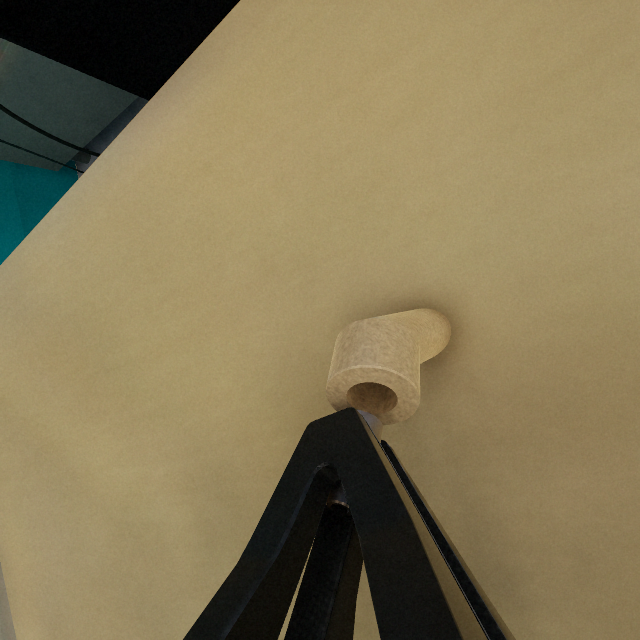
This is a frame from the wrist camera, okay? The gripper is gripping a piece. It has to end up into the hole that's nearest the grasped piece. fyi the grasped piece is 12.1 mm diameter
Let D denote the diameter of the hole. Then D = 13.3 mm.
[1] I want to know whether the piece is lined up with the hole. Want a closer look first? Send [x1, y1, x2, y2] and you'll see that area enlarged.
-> [250, 340, 460, 550]
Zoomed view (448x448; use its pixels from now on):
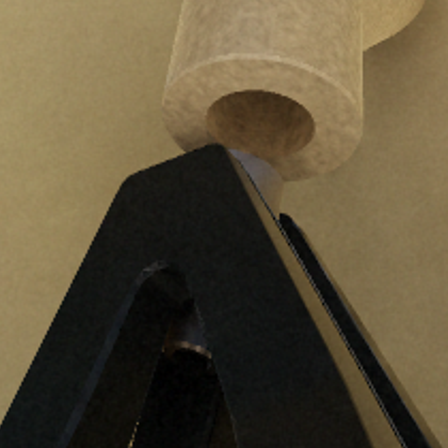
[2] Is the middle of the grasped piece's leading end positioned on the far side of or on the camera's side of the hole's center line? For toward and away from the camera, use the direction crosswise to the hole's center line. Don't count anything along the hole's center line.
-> far side
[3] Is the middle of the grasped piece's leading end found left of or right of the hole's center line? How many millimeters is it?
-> 2 mm left
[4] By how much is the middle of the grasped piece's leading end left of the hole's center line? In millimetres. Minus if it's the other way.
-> 2
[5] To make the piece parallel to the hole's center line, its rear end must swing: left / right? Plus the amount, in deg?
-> 6 degrees right
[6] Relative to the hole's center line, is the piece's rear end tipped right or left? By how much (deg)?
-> 6 degrees left
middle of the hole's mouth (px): (259, 124)
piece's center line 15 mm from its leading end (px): (209, 285)
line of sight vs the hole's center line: 53 degrees
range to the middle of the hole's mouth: 10.6 cm
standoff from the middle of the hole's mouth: 3 mm
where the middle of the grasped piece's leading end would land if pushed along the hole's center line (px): (239, 154)
